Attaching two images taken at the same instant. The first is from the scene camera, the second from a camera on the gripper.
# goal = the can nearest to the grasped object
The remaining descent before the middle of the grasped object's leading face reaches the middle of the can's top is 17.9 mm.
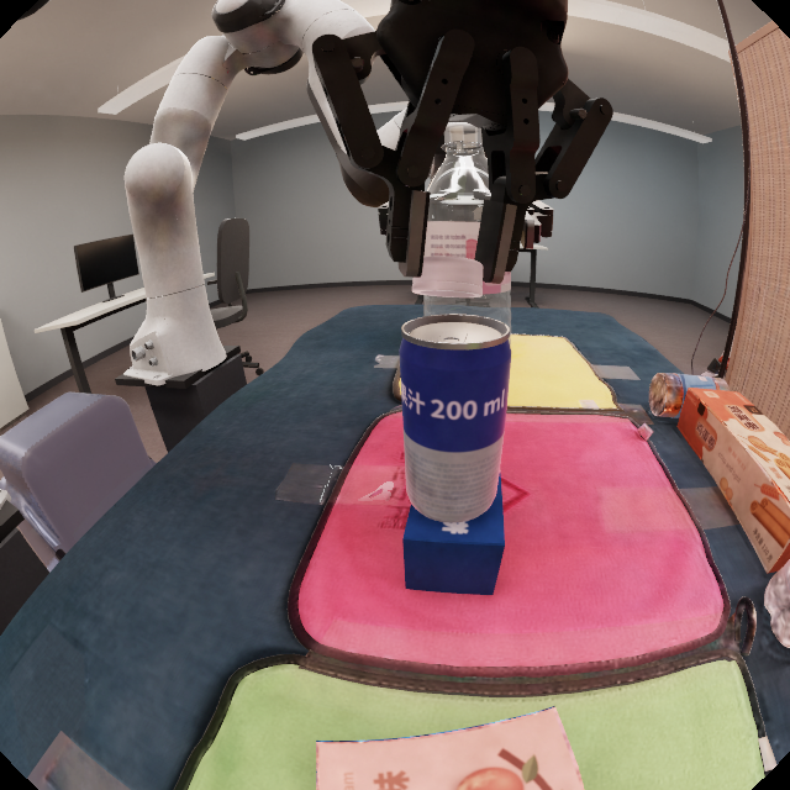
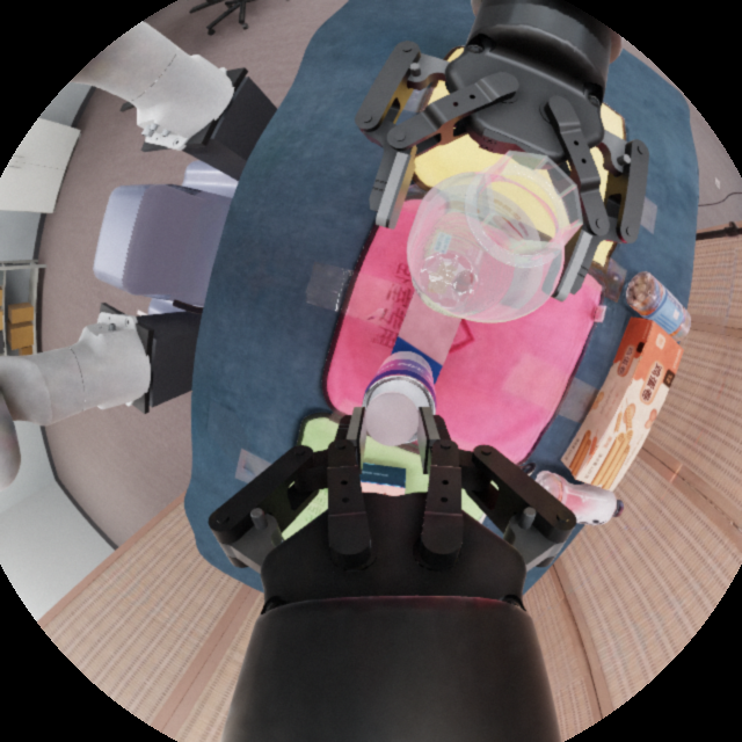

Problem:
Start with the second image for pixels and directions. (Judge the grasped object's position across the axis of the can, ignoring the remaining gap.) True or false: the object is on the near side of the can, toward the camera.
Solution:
True

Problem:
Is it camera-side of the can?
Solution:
Yes.

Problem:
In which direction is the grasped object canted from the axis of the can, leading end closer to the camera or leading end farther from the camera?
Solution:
farther

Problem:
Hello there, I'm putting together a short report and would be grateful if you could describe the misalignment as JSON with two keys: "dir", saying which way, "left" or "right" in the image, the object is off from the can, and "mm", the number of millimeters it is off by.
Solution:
{"dir": "left", "mm": 3.8}

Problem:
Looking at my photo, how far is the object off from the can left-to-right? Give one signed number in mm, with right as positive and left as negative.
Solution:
-3.8 mm

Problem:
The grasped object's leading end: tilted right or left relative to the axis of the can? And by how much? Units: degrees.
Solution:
left, 5°

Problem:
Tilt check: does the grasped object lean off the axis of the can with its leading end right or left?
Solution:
left
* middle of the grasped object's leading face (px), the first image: (447, 294)
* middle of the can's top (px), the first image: (455, 331)
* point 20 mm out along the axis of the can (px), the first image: (455, 290)
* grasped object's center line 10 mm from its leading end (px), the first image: (448, 272)
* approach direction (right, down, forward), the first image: [0.05, 0.90, 0.44]
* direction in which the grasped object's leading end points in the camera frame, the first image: [-0.05, 0.98, 0.18]
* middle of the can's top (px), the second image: (398, 410)
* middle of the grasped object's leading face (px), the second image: (391, 416)
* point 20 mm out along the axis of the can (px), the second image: (396, 421)
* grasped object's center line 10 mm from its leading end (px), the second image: (391, 418)
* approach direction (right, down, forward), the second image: [0.17, -0.22, 0.96]
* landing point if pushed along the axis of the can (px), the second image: (393, 407)
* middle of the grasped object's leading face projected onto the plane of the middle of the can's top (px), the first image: (447, 331)

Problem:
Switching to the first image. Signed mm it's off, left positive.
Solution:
3.9 mm

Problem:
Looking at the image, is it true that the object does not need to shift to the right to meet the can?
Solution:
No
